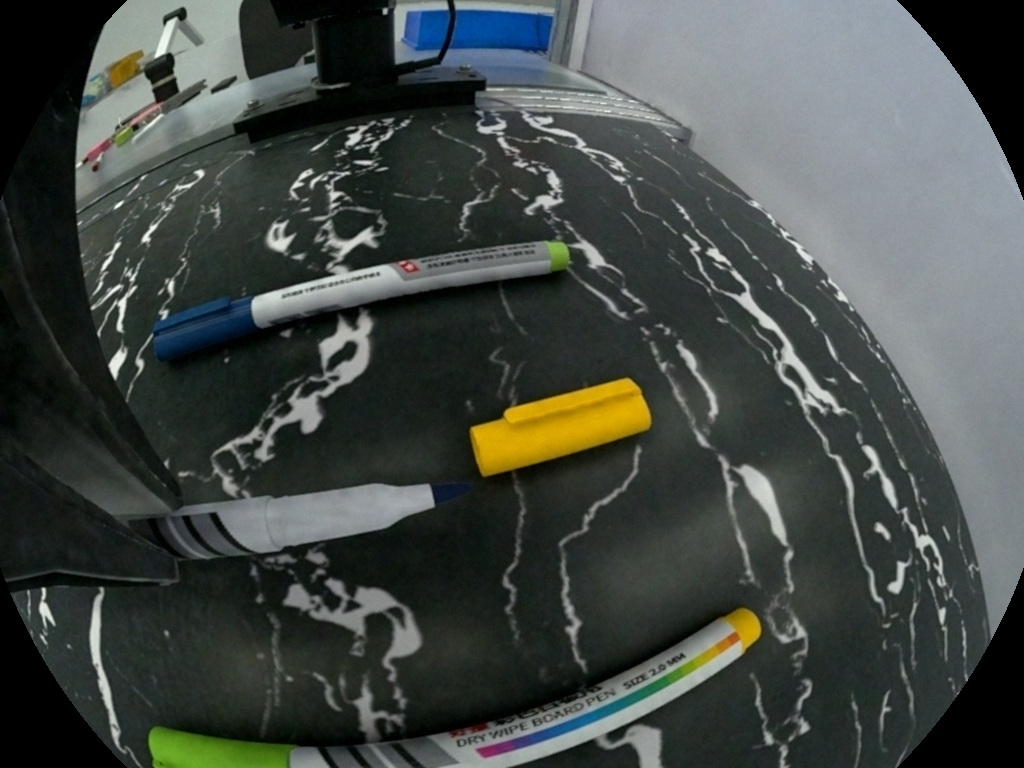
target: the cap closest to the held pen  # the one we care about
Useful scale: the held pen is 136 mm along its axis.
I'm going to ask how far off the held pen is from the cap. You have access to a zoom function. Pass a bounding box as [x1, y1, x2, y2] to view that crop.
[300, 330, 580, 610]
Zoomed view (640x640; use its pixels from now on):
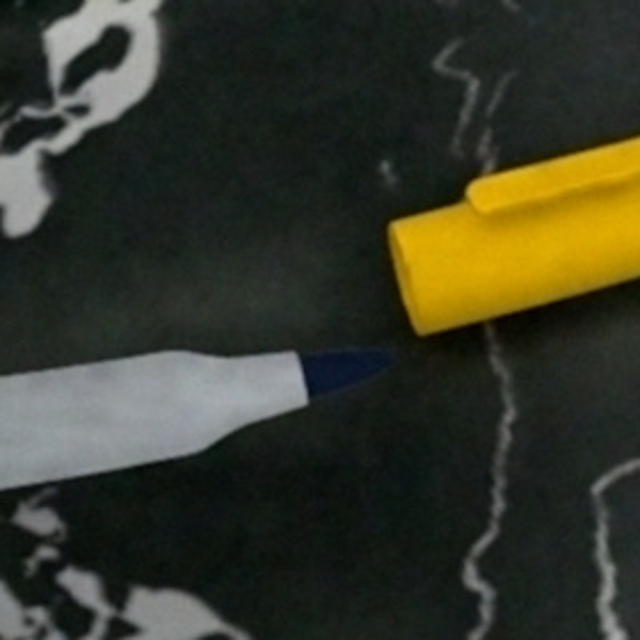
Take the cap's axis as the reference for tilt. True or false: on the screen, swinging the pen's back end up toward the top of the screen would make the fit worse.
True
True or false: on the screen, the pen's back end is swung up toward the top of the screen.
True
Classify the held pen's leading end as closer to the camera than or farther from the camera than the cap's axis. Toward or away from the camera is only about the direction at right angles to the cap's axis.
Closer
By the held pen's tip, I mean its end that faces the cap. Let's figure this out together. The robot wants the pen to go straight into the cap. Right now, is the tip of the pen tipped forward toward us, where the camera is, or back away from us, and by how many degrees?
Back away from us, 6 degrees.
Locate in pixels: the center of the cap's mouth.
x=403, y=279
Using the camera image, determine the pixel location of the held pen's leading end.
x=393, y=357
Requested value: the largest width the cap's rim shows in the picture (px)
100
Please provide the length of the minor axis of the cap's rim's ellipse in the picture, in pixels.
10
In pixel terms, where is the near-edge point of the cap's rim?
x=408, y=276
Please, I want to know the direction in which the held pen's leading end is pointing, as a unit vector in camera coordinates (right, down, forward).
[0.93, -0.16, 0.32]
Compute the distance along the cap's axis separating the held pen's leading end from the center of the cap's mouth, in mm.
4
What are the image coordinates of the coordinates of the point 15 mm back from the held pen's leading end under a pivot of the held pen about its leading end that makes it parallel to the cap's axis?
x=210, y=402
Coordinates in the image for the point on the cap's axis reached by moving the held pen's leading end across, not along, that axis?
x=366, y=289
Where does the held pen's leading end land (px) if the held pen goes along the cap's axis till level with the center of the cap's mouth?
x=437, y=345
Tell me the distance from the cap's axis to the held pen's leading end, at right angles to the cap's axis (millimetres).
13
